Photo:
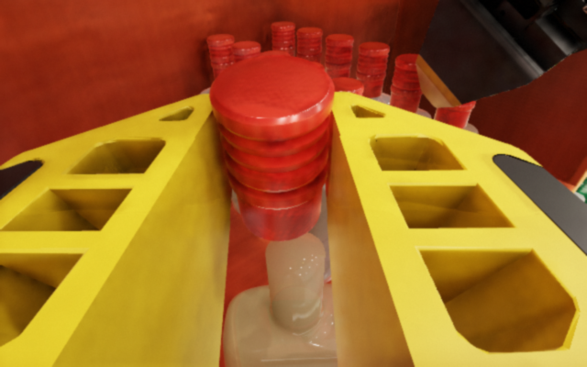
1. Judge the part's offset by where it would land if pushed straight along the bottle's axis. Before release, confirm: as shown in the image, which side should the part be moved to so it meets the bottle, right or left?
Right

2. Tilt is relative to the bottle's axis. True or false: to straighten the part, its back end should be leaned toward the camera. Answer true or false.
false

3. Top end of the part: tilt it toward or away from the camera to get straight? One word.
away

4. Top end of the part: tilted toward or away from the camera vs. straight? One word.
toward

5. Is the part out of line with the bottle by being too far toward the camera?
Yes
